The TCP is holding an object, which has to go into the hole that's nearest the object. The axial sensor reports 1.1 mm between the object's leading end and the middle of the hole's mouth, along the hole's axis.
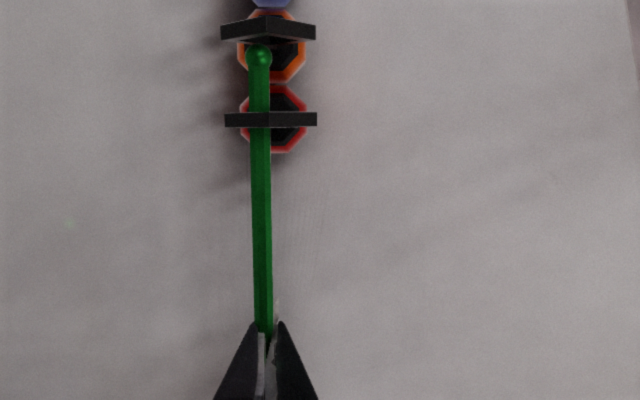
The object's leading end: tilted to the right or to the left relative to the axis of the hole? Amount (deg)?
1° right

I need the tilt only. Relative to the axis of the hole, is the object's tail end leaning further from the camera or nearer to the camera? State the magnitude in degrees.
0°

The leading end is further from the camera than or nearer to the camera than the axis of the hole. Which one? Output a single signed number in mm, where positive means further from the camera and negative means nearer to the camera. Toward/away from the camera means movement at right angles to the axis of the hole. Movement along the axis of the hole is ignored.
-2.9

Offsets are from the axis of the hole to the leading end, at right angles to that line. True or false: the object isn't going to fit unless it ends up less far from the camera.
False

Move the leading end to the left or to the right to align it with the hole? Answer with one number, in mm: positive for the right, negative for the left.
2.1

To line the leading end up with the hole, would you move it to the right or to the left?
right
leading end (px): [258, 43]
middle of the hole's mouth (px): [268, 40]
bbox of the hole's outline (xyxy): [238, 35, 298, 44]
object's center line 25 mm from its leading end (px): [260, 171]
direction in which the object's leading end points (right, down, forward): [0.00, -0.99, -0.17]
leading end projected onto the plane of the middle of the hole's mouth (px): [258, 37]
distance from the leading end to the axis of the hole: 3.6 mm
